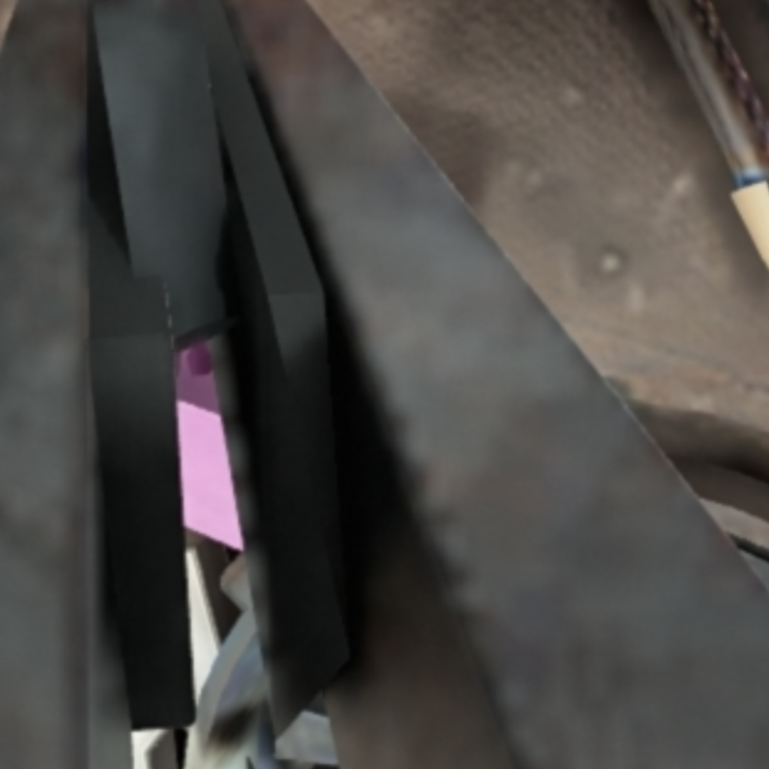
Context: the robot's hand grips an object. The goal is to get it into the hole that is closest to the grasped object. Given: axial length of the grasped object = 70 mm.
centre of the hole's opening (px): (204, 355)
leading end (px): (175, 370)
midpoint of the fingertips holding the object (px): (157, 110)
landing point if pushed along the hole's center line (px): (176, 376)
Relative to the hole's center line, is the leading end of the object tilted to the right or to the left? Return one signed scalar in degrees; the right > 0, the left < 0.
0
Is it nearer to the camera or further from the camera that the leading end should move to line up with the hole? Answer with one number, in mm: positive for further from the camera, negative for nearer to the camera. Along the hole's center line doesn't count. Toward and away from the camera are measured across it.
2.7
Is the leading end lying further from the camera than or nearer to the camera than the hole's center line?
nearer
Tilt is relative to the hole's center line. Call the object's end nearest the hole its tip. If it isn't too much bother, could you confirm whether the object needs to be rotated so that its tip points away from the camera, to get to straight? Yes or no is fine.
No
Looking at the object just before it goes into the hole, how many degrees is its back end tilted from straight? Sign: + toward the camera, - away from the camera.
+26°
